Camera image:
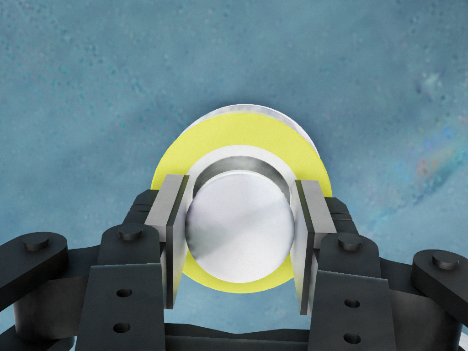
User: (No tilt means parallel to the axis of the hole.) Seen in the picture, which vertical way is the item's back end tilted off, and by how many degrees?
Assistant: Up, 4°
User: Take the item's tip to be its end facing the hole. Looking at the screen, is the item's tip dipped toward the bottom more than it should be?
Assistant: Yes
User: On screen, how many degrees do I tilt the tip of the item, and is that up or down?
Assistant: 4°, up
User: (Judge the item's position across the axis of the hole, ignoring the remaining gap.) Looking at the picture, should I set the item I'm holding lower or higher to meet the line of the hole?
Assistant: higher
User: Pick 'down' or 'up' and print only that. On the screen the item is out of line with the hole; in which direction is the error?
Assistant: down
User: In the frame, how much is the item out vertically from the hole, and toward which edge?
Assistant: 3.2 mm, toward the bottom edge
